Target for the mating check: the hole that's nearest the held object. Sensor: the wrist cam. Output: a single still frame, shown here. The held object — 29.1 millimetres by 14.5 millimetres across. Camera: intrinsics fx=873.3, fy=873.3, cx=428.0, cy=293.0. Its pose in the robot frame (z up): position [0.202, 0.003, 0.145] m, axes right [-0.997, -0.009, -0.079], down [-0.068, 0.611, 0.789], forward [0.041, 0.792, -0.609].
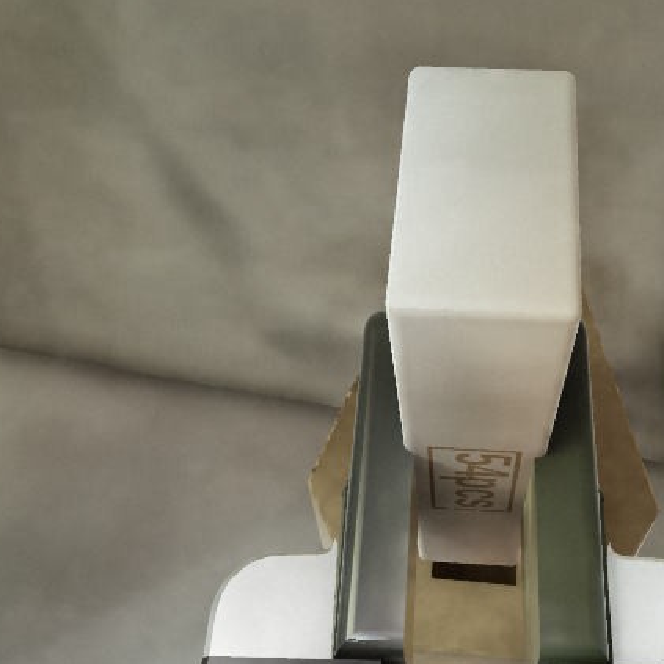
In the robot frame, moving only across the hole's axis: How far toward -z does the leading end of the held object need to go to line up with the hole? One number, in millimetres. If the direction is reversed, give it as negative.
3.2
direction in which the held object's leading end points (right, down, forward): [0.03, 0.50, 0.86]

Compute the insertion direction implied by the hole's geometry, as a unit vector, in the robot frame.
[0.00, 1.00, 0.00]

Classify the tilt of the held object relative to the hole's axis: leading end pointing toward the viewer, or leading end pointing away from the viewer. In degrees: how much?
away, 7.5°

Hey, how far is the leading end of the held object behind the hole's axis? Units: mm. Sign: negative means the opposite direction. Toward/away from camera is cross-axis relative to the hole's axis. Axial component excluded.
-3.4

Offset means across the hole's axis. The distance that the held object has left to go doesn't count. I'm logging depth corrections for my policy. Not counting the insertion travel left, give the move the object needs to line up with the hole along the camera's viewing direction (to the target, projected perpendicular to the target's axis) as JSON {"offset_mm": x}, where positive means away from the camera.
{"offset_mm": 3.4}
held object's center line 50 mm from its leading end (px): (480, 310)

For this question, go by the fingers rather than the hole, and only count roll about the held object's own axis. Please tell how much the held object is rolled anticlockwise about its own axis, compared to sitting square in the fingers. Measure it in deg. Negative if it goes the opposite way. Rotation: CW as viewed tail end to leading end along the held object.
-2.0
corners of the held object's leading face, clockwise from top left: (431, 380), (520, 384), (518, 567), (418, 561)

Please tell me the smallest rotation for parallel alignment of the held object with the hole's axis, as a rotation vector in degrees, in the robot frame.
[7, 0, -1]
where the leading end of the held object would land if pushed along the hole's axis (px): (467, 511)
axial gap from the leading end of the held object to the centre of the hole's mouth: 15.8 mm
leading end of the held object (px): (472, 468)

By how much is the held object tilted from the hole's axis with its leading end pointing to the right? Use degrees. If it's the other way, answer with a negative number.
0.9
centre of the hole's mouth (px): (482, 494)

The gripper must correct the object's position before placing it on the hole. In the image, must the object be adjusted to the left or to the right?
To the right

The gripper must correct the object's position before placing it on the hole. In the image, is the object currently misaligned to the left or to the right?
To the left
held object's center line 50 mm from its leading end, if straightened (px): (494, 260)
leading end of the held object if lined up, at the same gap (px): (488, 450)
